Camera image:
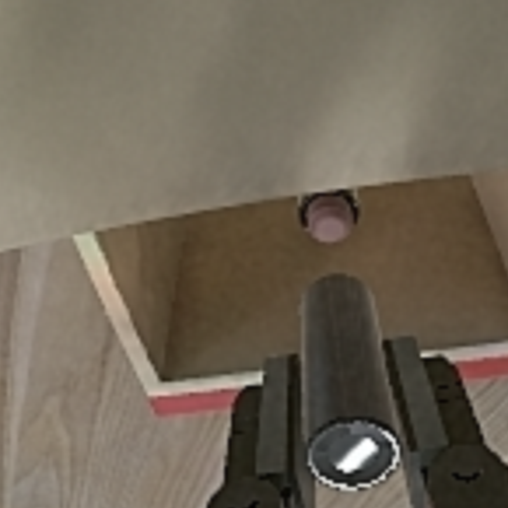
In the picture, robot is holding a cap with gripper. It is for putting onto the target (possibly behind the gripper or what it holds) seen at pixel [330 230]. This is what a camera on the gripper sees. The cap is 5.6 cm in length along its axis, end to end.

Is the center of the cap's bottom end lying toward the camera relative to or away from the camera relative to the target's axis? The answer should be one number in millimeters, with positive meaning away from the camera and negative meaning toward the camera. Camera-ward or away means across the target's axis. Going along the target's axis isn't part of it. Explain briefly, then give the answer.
Leading end at (337, 306), target at (330, 230)
Gap along the axis ≈ 12.6 mm
Pushed straight on, it lands at (334, 274)
Its miss has a component of 44.8 px away from the camera
Scale that way ≈ 3.02 px/mm
Offset = 44.8 / 3.02 = 14.8 mm
So: 14.8

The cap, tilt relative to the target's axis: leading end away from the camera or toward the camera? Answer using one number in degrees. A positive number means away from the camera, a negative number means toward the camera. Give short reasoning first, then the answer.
Leading end at (337, 306)
50 mm back along its center line: (351, 434)
If it were straight, that would be at (350, 474)
The difference has a component of 33.4 px toward the camera
At about 2.86 px/mm, that's 33.4 / 2.86 = 11.7 mm
Its back end leans asin(11.7 / 50) = 14° that way, so its leading end points away from the camera
So: 14
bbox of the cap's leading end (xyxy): [300, 273, 373, 337]
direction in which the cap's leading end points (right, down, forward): [-0.07, -0.54, 0.84]
